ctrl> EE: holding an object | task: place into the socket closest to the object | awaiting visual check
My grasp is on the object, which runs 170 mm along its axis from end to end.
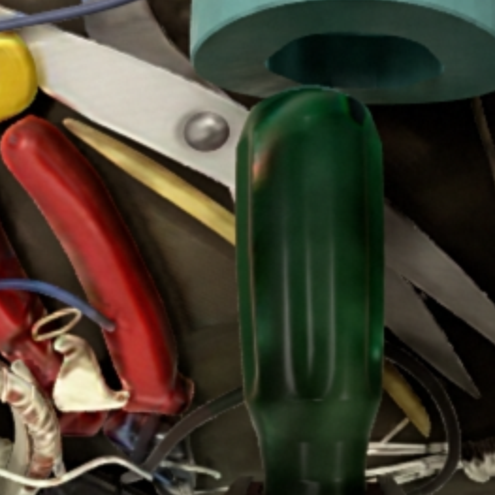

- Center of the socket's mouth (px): (355, 64)
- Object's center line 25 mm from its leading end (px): (310, 202)
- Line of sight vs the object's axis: 55°
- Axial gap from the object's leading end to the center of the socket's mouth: 5.3 mm
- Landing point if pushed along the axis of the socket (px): (309, 78)
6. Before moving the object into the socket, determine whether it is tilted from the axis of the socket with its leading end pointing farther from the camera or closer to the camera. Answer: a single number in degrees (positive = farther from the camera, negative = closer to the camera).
17
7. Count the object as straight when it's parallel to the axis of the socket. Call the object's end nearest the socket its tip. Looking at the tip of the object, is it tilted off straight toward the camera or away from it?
Away
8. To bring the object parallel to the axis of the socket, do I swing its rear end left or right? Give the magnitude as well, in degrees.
1° left
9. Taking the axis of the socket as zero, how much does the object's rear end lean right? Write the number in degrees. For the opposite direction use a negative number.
1
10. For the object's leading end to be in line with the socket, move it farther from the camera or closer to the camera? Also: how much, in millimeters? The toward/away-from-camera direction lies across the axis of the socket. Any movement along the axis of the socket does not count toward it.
8.9 mm closer
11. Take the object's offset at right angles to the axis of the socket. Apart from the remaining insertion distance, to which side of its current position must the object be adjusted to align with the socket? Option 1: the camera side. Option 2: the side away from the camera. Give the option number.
1
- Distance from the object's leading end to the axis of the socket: 12.3 mm
